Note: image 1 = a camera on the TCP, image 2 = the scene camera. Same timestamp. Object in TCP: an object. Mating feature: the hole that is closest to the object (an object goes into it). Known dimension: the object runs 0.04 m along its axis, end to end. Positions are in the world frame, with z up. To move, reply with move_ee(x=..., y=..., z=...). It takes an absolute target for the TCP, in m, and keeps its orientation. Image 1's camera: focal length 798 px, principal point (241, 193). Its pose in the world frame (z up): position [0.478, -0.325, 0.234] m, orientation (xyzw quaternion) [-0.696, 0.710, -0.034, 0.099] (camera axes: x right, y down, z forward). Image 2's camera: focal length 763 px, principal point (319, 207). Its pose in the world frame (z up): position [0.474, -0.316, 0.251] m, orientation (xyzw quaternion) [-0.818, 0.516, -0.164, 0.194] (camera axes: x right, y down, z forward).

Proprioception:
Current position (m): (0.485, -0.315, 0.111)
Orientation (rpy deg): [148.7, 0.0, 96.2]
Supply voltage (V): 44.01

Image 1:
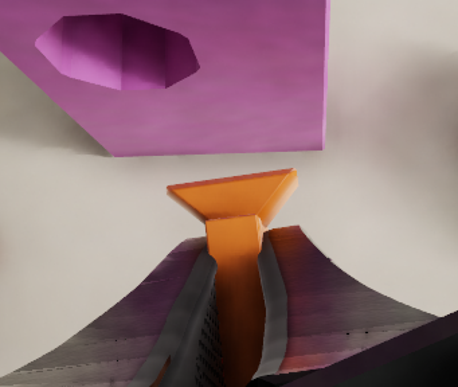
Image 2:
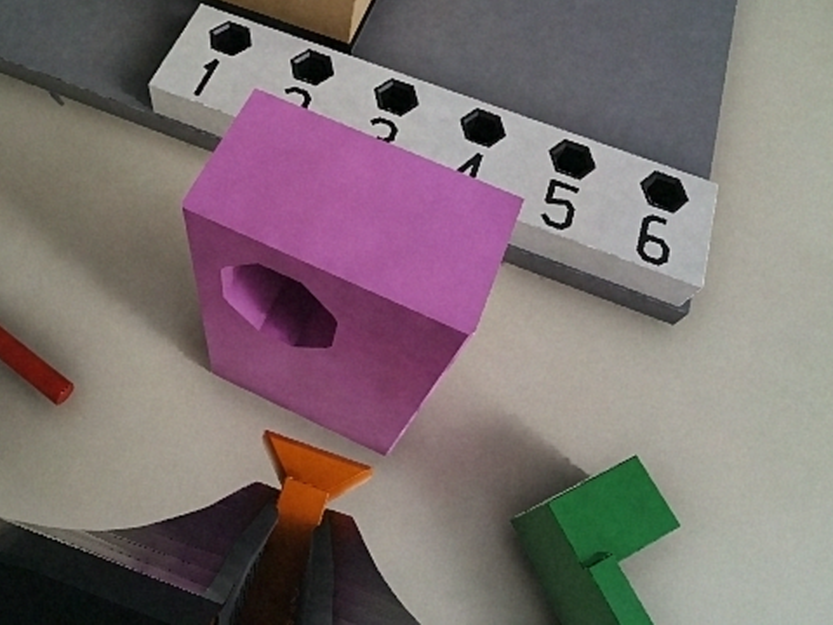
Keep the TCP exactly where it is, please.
move_ee(x=0.485, y=-0.315, z=0.111)
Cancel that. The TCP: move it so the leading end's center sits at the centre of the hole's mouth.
move_ee(x=0.505, y=-0.298, z=0.112)
